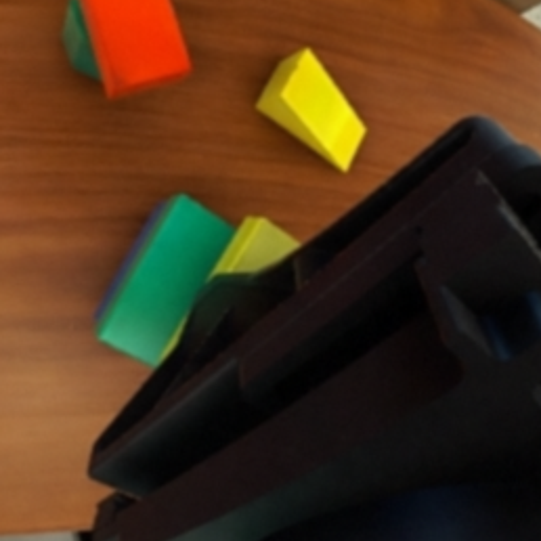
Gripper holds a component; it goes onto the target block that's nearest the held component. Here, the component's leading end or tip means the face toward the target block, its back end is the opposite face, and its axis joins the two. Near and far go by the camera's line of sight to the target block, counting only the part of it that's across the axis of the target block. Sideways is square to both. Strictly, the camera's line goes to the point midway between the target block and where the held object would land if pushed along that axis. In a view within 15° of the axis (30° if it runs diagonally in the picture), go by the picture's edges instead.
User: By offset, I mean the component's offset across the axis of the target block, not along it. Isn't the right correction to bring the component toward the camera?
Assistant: Yes

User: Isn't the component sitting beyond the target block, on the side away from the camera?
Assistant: Yes
